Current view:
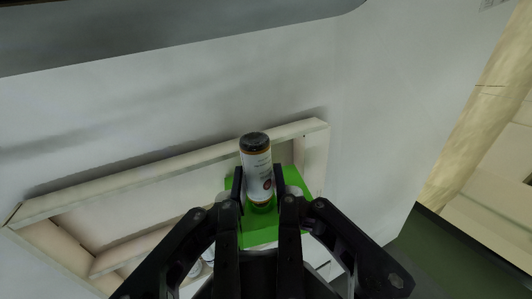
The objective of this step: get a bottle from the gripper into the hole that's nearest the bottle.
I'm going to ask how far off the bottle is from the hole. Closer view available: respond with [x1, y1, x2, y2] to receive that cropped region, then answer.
[210, 110, 350, 250]
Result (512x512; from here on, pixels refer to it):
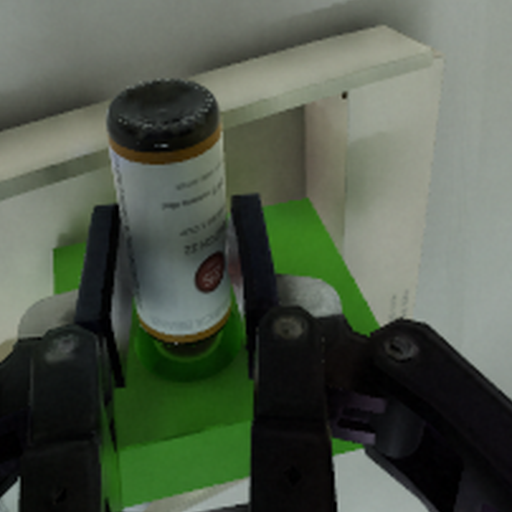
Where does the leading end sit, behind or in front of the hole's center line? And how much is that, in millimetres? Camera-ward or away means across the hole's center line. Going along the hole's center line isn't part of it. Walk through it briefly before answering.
Leading end at (187, 333), hole at (188, 336)
Gap along the axis ≈ 4.3 mm
Pushed straight in, it lands at (189, 344)
Its miss has a component of 7.4 px toward the viewer
Scale that way ≈ 2.96 px/mm
Offset = 7.4 / 2.96 = 2.5 mm
=> in front, 2.5 mm
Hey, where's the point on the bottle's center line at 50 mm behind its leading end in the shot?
(170, 181)
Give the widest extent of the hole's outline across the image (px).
108 px
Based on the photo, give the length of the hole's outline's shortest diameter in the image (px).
85 px
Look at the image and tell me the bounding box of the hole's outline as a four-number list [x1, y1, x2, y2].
[135, 296, 242, 382]
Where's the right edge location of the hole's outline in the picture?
(241, 328)
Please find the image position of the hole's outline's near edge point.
(194, 381)
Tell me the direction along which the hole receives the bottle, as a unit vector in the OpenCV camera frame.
[0.08, 0.83, 0.56]
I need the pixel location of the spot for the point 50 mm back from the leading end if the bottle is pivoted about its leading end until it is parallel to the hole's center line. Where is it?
(165, 182)
